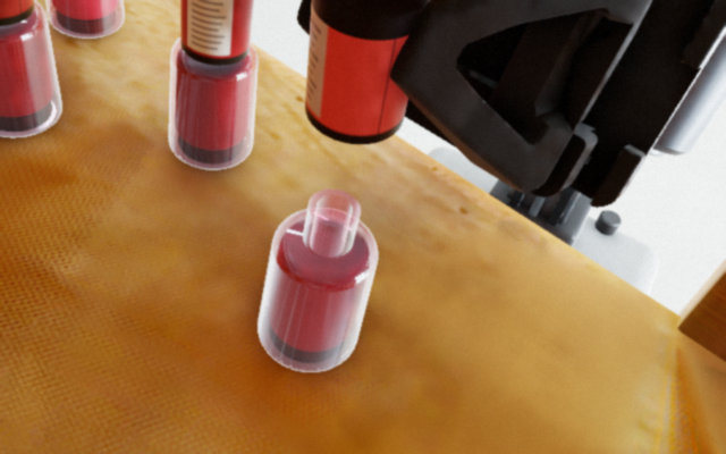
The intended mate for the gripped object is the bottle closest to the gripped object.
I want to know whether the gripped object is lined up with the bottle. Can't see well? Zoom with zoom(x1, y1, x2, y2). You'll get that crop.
zoom(120, 0, 510, 390)
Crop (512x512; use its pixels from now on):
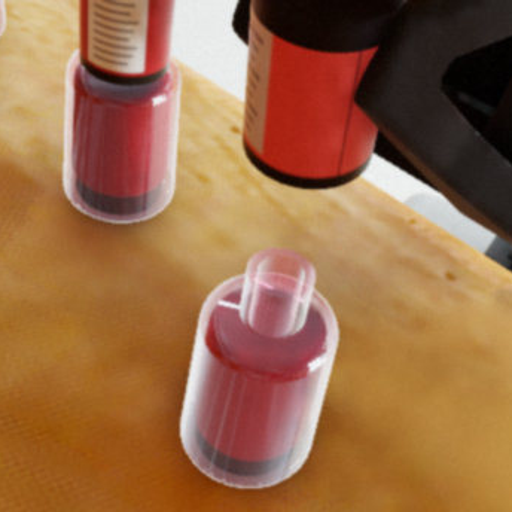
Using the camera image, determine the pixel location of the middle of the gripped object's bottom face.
(307, 143)
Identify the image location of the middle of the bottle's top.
(281, 272)
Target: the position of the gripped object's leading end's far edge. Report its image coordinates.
(316, 102)
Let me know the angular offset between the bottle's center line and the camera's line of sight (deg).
45°
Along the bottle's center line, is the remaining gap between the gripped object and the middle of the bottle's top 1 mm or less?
no
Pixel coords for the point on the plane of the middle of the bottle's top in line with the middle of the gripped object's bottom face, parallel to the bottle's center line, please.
(280, 270)
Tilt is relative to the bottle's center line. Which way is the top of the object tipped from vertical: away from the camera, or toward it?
toward
